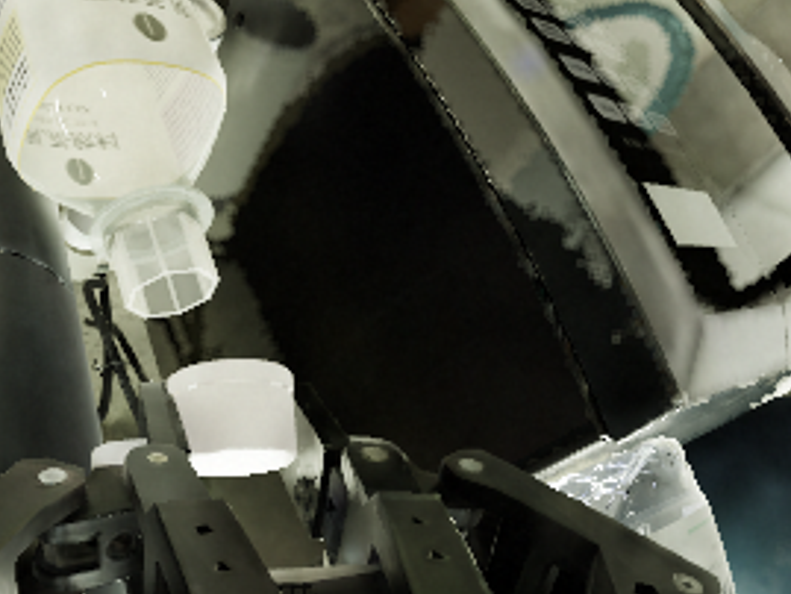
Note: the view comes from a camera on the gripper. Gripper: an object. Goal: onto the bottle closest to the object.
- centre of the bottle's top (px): [172, 294]
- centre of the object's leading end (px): [229, 380]
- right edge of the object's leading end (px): [292, 375]
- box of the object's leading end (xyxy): [166, 358, 291, 398]
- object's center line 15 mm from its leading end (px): [233, 443]
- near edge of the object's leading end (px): [224, 359]
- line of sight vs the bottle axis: 63°
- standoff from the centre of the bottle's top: 25.2 mm
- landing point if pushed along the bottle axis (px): [199, 287]
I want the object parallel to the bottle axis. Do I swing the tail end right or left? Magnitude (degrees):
right, 13°
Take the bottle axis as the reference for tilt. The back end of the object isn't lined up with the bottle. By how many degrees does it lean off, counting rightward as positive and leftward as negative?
-13°
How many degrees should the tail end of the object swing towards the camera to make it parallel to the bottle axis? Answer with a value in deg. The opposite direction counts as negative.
1
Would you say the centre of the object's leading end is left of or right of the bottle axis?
right
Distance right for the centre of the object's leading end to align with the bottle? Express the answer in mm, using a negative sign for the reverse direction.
-6.8
